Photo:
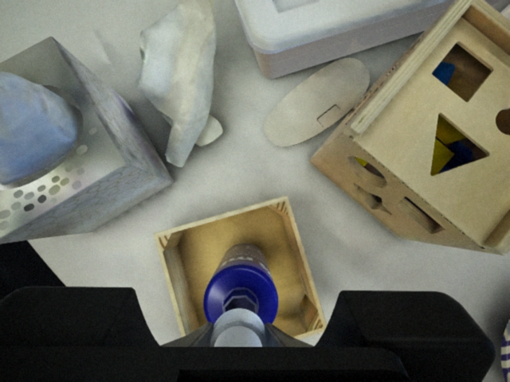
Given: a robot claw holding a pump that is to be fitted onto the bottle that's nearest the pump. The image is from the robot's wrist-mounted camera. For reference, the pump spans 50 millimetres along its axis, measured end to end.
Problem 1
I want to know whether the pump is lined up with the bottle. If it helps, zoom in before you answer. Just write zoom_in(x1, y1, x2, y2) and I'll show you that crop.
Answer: zoom_in(170, 262, 290, 382)
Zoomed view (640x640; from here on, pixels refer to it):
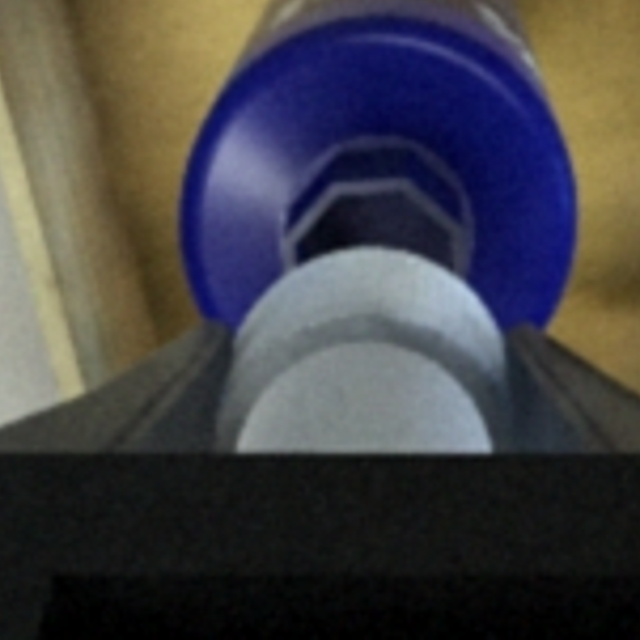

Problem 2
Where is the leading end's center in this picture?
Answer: (368, 396)

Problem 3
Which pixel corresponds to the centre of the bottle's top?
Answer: (374, 273)

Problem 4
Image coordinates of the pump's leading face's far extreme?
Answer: (357, 548)

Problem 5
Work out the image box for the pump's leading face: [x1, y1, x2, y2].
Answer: [222, 247, 512, 547]

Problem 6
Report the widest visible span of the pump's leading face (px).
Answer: 302 px

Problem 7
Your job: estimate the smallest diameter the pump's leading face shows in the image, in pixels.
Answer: 288 px

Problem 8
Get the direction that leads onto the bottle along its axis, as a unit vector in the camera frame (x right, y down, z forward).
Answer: [-0.03, 0.07, 1.00]

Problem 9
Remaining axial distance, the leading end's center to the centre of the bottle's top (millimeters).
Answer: 28 mm

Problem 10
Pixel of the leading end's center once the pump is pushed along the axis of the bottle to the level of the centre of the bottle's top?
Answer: (374, 293)

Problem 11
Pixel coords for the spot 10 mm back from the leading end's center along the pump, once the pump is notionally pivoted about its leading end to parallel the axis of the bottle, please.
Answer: (364, 443)

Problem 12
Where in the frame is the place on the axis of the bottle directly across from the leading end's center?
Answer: (367, 373)

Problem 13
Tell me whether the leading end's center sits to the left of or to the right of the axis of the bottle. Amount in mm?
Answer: 0 mm

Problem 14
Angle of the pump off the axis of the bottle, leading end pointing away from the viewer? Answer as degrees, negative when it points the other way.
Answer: 0.7

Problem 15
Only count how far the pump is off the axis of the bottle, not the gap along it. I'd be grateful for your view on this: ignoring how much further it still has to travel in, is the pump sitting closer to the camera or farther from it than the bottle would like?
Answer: farther

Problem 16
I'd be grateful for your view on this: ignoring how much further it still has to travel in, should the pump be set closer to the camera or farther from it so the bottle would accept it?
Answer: closer
